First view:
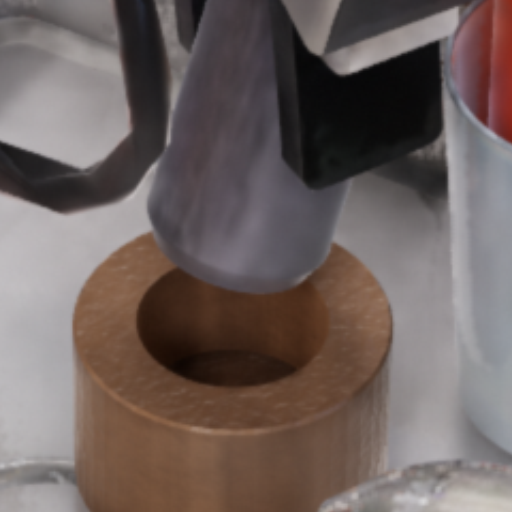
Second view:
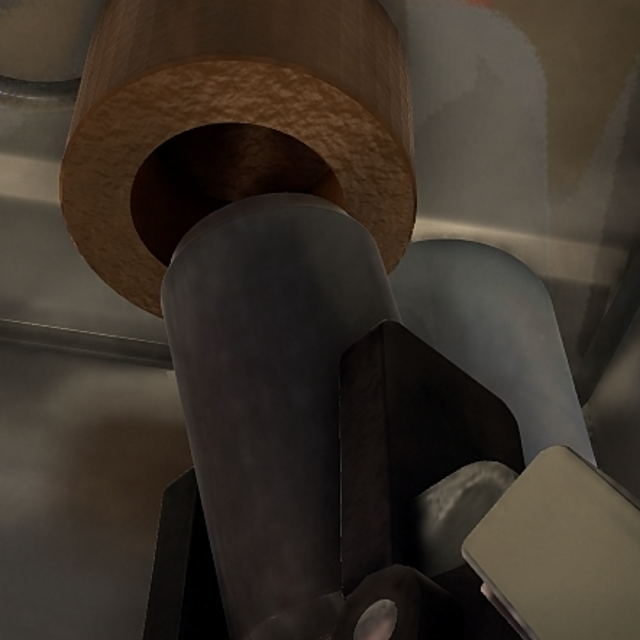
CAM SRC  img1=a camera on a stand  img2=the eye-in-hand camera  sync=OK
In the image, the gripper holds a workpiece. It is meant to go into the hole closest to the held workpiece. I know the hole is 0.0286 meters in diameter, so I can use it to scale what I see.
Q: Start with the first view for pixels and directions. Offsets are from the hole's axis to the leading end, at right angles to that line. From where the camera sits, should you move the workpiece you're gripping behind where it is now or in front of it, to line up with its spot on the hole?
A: In front
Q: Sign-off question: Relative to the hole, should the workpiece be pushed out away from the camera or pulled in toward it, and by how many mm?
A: In toward the camera, 4.3 mm
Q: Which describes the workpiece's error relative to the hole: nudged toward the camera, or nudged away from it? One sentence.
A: It's nudged away from the camera.
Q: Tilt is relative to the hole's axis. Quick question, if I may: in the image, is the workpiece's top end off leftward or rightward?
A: It is off 14° rightward.
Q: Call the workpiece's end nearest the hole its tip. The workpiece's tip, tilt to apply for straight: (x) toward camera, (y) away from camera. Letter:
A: y
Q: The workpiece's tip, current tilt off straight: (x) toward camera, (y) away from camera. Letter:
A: x
